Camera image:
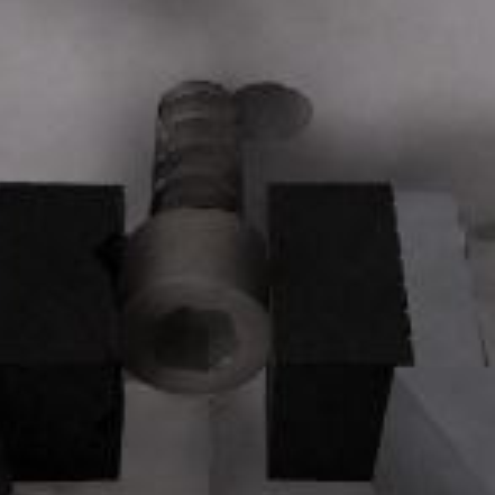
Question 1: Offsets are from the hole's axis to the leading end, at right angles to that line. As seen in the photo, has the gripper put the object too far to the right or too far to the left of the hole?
It has put it too far to the left.
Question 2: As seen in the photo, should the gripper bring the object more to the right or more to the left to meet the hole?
It should bring it more to the right.
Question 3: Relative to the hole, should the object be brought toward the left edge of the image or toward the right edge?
It should be brought toward the right edge.
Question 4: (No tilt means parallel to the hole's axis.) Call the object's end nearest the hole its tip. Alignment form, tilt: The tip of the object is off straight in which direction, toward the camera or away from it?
The tip is off straight by 12° away from the camera.
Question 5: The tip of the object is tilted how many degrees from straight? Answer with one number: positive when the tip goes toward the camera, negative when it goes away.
-12°
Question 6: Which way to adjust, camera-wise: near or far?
Far.
